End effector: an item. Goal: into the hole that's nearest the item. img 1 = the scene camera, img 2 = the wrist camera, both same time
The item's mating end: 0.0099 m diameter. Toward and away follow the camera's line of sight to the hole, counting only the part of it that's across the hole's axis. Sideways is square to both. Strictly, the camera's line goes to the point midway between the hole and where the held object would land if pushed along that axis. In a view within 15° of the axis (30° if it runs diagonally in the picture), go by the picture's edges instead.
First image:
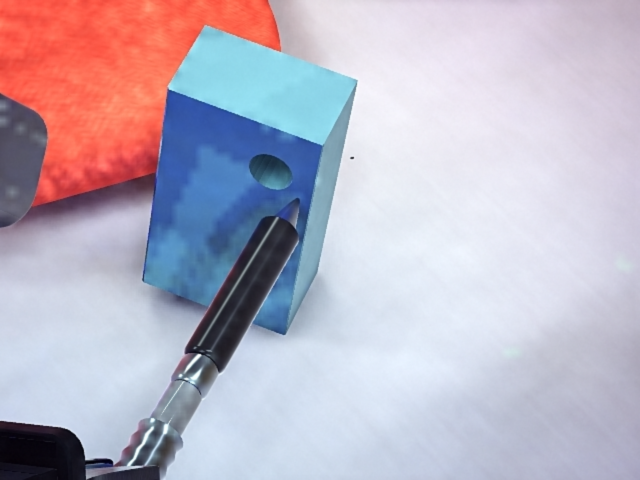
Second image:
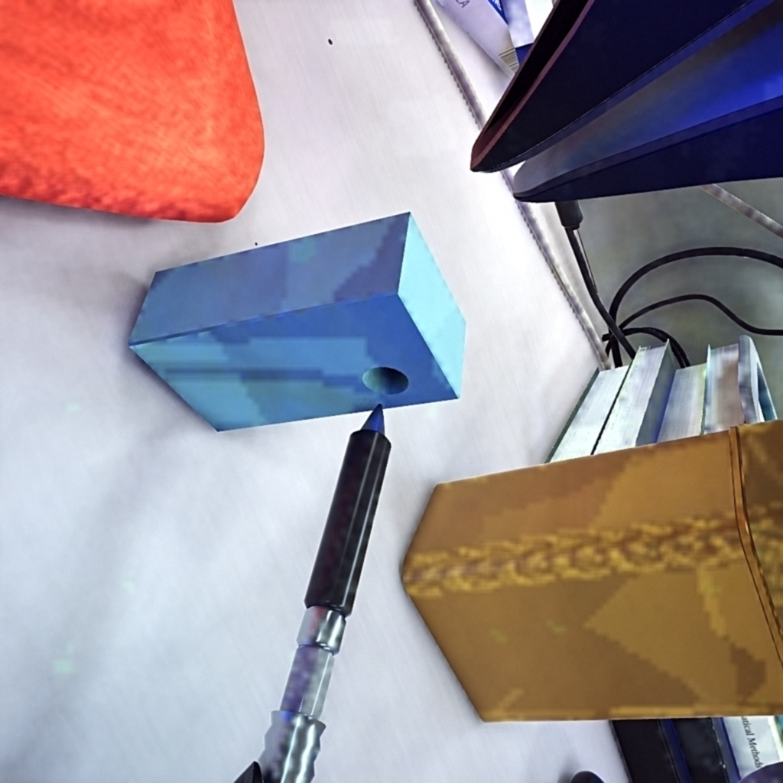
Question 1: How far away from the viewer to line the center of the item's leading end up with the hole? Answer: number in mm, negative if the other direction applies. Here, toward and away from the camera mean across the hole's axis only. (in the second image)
-8.9

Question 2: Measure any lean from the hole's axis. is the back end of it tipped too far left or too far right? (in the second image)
left

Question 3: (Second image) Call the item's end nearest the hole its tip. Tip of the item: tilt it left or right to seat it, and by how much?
Left by 4.9°

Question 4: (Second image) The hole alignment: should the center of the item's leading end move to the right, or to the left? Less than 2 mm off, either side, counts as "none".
none

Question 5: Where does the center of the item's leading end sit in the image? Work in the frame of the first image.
(297, 199)

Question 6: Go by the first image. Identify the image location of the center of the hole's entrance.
(270, 171)

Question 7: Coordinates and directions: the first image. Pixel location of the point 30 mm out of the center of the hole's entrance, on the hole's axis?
(222, 260)

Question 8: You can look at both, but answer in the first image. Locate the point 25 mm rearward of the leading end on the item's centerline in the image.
(253, 276)

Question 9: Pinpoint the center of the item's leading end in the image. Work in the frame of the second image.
(380, 404)

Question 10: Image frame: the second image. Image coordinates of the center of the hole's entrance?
(385, 381)

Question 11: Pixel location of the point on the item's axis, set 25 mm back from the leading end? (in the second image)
(356, 496)

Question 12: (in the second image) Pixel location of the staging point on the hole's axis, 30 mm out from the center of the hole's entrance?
(368, 497)

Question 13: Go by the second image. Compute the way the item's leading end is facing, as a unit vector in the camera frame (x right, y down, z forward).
[0.20, -0.80, 0.57]

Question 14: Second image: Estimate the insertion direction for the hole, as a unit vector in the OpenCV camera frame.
[0.12, -0.81, 0.57]

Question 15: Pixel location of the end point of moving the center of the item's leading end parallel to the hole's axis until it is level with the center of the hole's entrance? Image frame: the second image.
(380, 402)

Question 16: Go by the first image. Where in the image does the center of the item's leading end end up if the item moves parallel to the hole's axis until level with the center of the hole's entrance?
(299, 197)

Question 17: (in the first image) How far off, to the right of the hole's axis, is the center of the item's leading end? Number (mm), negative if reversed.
8.5

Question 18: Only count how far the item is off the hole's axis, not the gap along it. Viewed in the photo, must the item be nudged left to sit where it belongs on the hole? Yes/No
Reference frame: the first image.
Yes

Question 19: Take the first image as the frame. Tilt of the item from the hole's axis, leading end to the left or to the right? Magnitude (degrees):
1.7° right

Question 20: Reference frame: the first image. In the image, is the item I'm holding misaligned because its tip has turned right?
Yes
